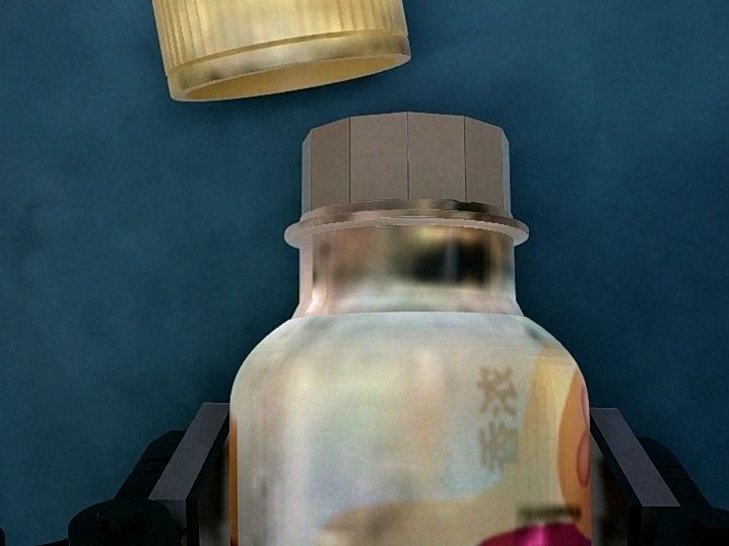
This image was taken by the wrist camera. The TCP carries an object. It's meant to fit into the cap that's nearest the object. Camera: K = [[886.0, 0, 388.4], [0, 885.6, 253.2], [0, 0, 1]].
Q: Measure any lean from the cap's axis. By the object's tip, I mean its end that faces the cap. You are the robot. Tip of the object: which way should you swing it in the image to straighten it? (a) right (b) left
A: b
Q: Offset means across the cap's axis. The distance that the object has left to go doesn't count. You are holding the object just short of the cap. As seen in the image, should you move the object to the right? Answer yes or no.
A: No
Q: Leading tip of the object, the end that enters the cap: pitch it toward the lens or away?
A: Toward the lens
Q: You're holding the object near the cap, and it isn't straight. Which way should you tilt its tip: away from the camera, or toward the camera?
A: toward
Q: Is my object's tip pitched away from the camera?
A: Yes.
